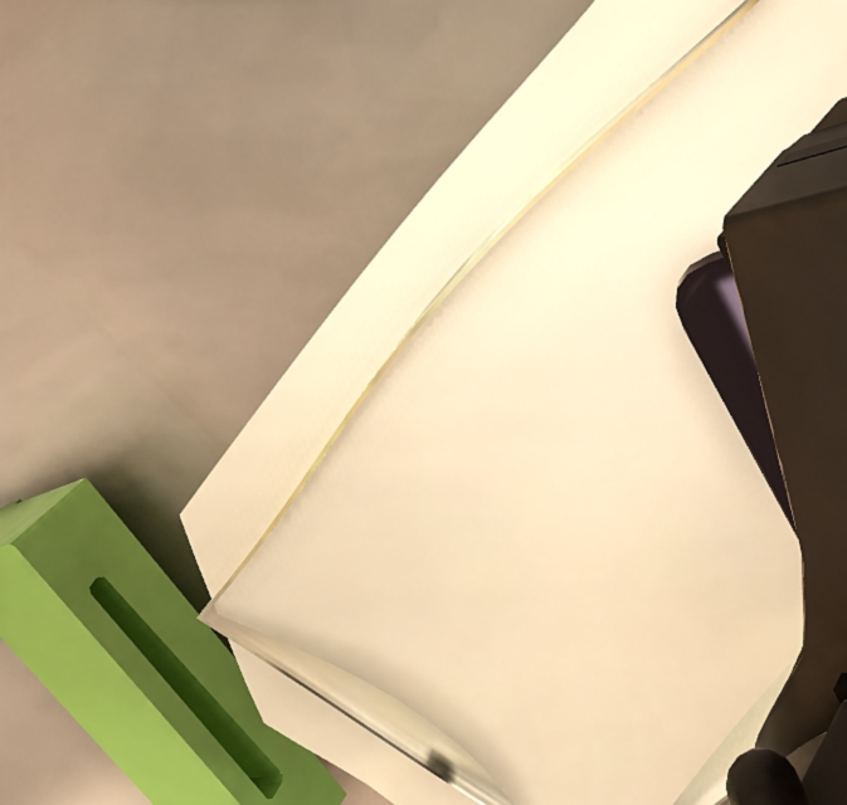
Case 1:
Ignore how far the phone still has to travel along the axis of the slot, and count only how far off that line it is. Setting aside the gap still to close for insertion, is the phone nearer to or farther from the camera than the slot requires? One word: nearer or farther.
nearer

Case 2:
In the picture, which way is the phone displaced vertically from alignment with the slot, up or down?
Up

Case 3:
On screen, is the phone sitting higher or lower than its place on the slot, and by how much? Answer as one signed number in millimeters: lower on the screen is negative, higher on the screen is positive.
+22.4 mm

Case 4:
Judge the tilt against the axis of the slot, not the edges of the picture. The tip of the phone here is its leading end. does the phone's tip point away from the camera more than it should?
no
